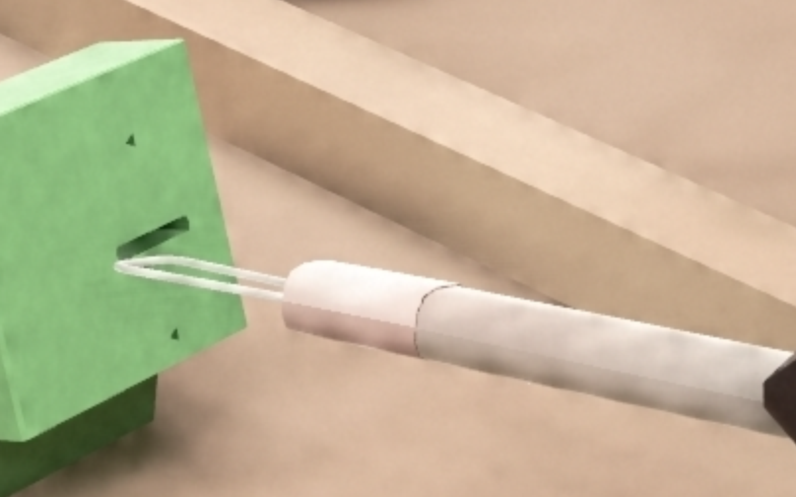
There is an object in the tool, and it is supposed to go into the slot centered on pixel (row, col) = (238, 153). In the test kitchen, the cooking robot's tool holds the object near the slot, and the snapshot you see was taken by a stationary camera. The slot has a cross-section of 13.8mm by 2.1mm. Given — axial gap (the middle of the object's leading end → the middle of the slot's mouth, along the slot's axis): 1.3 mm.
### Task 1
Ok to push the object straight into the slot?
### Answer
Not yet. Tilt the object's tail end 8 deg up in the image and 5 deg closer to the camera, pivoting on its leading end. Turn it 14 deg counterclockwise, as seen from its tail end. Move the object 2.9 mm up in the image and 4.2 mm farther from the camera. Then guide it straight in.

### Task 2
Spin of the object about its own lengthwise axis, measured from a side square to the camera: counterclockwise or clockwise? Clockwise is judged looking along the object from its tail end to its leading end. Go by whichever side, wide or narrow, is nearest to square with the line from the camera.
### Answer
Counterclockwise

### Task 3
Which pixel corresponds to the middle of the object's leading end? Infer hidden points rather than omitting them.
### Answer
(137, 261)

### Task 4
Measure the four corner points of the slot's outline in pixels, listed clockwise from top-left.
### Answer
(114, 247), (187, 214), (190, 229), (118, 263)

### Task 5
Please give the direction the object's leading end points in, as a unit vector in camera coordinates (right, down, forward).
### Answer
[-0.79, -0.12, 0.61]

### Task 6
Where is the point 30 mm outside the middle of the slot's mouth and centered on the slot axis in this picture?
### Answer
(327, 240)

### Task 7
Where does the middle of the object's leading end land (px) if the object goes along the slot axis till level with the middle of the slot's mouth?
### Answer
(129, 261)

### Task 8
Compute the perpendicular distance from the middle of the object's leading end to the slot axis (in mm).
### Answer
5.1
